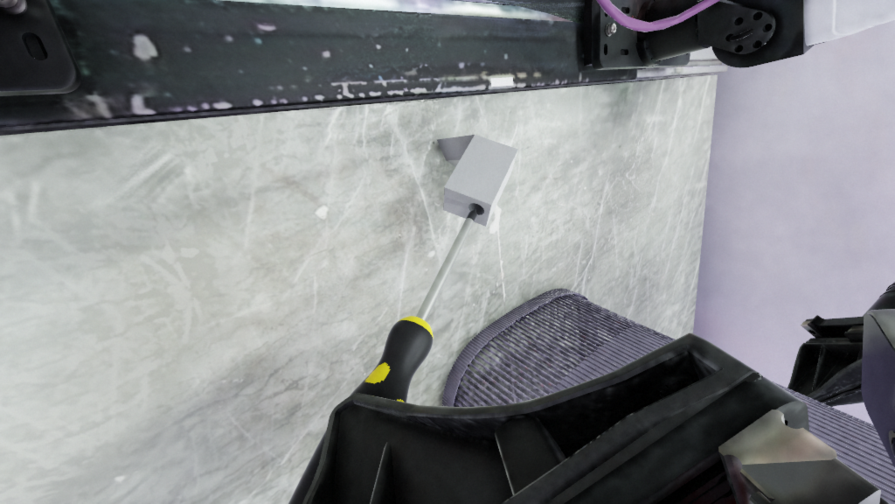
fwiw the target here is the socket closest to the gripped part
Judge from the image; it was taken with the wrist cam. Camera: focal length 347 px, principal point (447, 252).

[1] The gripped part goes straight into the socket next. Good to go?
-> Not yet. Tilt the gripped part's back end 15° further from the camera, pivoting on its leading end. Then guide it straight in.
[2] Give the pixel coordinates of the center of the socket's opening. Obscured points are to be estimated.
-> (476, 209)
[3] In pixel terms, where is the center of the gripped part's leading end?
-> (475, 209)
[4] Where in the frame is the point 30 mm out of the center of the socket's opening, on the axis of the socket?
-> (459, 242)
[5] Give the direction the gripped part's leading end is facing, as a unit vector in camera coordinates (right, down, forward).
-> [0.33, -0.65, 0.68]
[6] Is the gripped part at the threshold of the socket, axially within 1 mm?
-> yes
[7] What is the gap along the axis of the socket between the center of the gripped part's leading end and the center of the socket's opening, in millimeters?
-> 1
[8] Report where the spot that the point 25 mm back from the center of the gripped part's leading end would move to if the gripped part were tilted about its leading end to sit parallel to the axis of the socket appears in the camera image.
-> (461, 237)
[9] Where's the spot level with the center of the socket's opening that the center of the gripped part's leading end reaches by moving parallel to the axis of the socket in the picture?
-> (475, 208)
